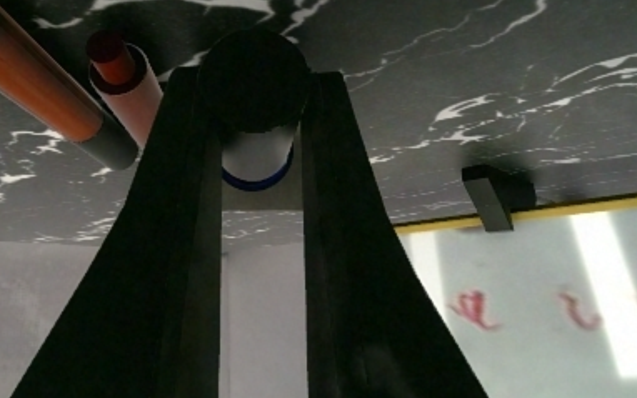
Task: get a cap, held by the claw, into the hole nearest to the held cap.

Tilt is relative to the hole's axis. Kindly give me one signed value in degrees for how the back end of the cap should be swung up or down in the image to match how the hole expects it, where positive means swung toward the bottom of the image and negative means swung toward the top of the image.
+10°
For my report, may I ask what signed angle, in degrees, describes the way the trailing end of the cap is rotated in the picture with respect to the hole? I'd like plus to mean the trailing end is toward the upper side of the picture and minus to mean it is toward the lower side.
+10°
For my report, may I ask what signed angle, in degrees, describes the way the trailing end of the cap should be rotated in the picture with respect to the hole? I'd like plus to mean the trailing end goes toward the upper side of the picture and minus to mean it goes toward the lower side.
-10°
